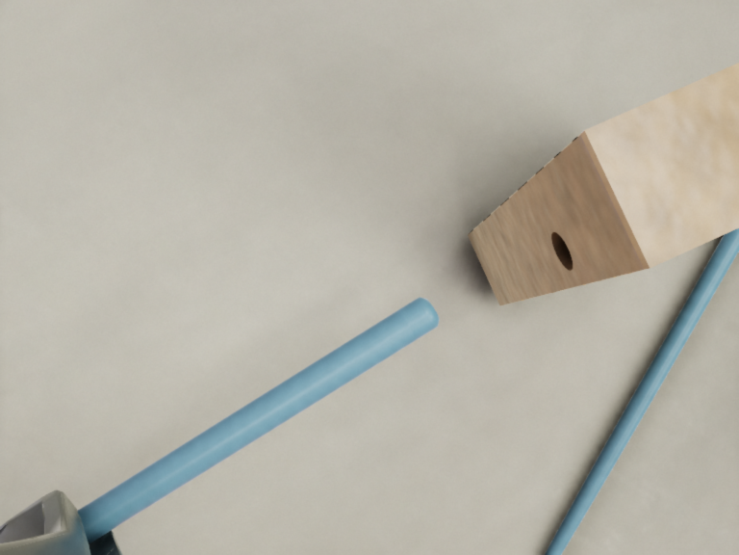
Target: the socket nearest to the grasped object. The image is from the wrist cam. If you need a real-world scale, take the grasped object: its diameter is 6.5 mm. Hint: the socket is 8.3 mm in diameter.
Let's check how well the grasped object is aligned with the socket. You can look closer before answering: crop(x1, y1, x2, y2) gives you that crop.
crop(260, 60, 710, 510)
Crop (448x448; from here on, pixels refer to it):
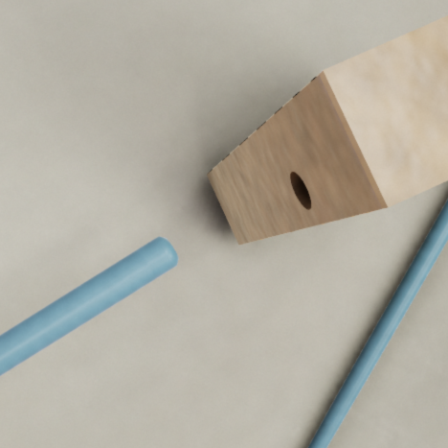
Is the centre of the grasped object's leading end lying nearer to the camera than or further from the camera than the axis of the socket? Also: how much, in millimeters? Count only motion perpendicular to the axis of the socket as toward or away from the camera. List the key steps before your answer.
Leading end at (171, 248), socket at (300, 190)
Gap along the axis ≈ 29.3 mm
Pushed straight in, it lands at (310, 186)
Its miss has a component of 11.0 px nearer to the camera
Scale that way ≈ 1.61 px/mm
Offset = 11.0 / 1.61 = 6.8 mm
Answer: 6.8 mm nearer
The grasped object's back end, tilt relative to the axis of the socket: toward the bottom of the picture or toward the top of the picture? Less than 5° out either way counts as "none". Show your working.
Leading end at (171, 248)
30 mm back along its center line: (35, 333)
If it were straight, that would be at (25, 313)
The difference has a component of 21.8 px toward the bottom of the picture
At about 5.41 px/mm, that's 21.8 / 5.41 = 4.0 mm
Its back end leans asin(4.0 / 30) = 8° that way, so its leading end points toward the top of the picture
Answer: Down
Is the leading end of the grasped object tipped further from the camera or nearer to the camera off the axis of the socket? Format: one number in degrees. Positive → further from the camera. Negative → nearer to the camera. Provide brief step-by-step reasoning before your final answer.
Leading end at (171, 248)
30 mm back along its center line: (35, 333)
If it were straight, that would be at (25, 313)
The difference has a component of 0.2 px nearer to the camera
At about 0.46 px/mm, that's 0.2 / 0.46 = 0.4 mm
Its back end leans asin(0.4 / 30) = 1° that way, so its leading end points further from the camera
Answer: 1
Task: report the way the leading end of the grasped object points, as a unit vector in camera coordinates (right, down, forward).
[0.85, -0.52, 0.09]
